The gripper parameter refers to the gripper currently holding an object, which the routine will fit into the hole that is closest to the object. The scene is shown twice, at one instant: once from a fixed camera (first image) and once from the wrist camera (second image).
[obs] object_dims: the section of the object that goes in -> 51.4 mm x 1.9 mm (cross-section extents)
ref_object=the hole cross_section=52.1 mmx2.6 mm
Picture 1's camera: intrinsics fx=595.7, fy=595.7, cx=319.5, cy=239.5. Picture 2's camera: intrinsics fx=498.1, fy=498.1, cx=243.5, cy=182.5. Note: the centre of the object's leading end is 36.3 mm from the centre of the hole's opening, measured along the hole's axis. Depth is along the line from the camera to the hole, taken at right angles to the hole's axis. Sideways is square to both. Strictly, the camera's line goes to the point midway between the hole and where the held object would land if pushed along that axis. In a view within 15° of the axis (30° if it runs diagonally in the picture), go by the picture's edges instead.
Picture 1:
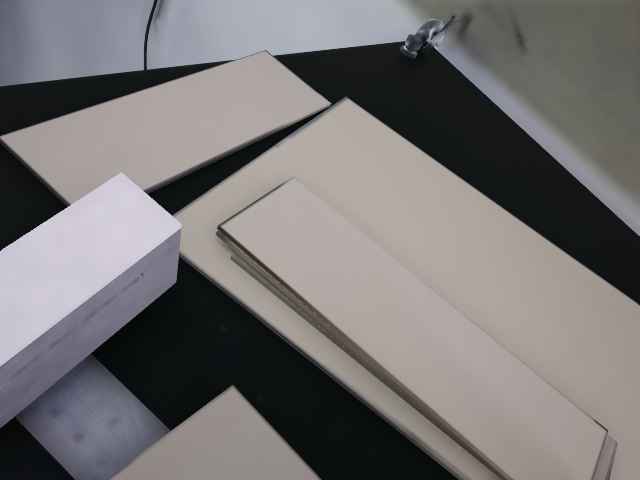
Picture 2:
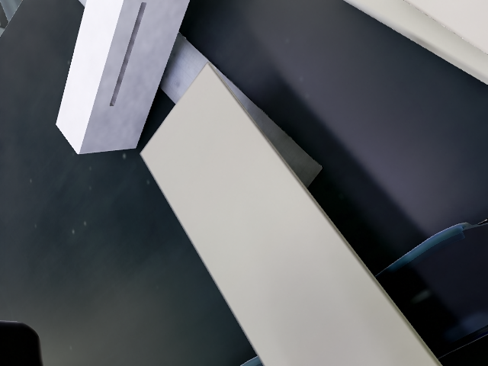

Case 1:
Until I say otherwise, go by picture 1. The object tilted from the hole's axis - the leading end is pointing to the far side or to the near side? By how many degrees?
Far side, 6 degrees
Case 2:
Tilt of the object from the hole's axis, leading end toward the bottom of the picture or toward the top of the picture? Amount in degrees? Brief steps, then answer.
Leading end at (156,442)
10 mm back along its center line: (182,472)
If it were straight, that would be at (185,470)
The difference has a component of 3.8 px toward the bottom of the picture
At about 4.48 px/mm, that's 3.8 / 4.48 = 0.8 mm
Its rear end leans asin(0.8 / 10) = 5° that way, so its leading end points toward the top of the picture
Answer: Up, 5 degrees
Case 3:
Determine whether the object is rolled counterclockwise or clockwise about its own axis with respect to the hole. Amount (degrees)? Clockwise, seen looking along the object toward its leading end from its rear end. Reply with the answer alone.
Clockwise, 13 degrees
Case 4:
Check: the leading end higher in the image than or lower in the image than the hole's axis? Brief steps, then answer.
Leading end at (156,442), hole at (65,335)
Gap along the axis ≈ 36.3 mm
Pushed straight in, it lands at (57,346)
Its miss has a component of 13.1 px toward the bottom of the picture
Scale that way ≈ 4.21 px/mm
Offset = 13.1 / 4.21 = 3.1 mm
Answer: Lower
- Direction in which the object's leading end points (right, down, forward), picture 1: [-0.71, -0.64, 0.30]
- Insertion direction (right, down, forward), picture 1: [-0.76, -0.63, 0.18]
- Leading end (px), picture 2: (173,110)
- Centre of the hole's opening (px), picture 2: (126,57)
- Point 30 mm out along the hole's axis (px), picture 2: (163,96)
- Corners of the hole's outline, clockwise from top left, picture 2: (141,2), (146,2), (114,106), (109,106)
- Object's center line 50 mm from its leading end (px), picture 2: (232,199)
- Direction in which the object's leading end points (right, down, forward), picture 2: [-0.51, -0.73, 0.46]
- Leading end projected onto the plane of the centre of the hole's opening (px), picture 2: (129,63)
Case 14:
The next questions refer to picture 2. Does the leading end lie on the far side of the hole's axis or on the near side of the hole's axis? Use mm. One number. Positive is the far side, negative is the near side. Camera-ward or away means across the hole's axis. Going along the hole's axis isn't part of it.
+3.4
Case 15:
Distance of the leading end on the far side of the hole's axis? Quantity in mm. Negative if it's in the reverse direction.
+3.4
